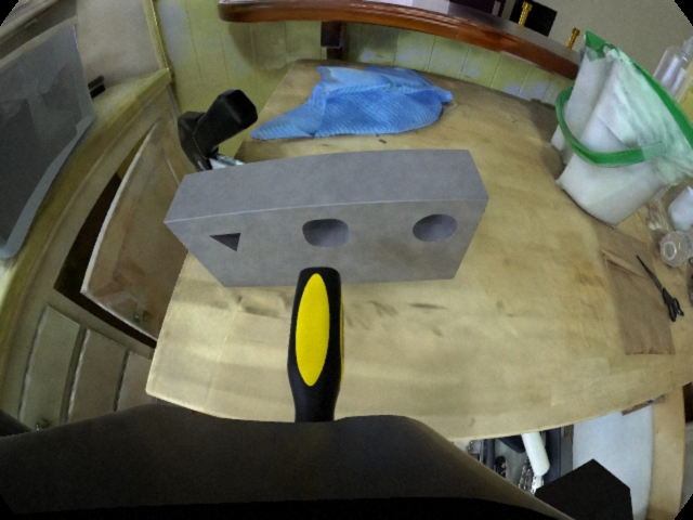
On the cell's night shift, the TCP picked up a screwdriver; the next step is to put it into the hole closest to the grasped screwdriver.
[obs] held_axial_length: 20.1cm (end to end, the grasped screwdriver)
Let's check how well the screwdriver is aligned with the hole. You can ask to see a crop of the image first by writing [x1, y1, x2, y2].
[200, 90, 490, 380]
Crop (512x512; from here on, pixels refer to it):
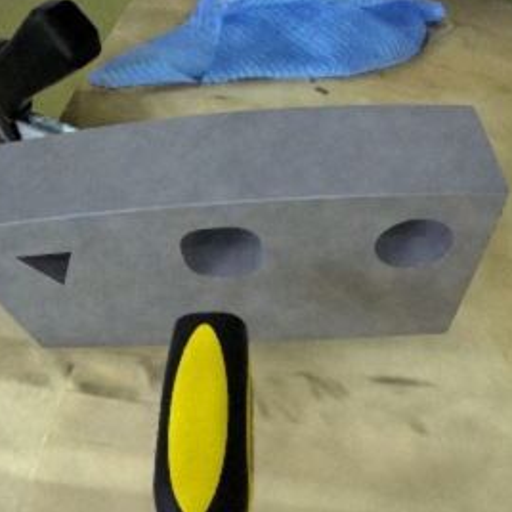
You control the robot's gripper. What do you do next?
Move the screwdriver 2.0 mm right and 2.8 mm farther from the camera. Then slide it straight in.
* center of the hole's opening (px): (222, 253)
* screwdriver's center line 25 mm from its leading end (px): (208, 399)
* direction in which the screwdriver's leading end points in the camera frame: [0.01, -0.86, 0.52]
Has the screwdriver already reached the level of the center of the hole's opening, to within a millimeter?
no
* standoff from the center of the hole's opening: 28.9 mm
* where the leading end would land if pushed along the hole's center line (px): (216, 248)
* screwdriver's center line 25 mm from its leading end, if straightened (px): (209, 399)
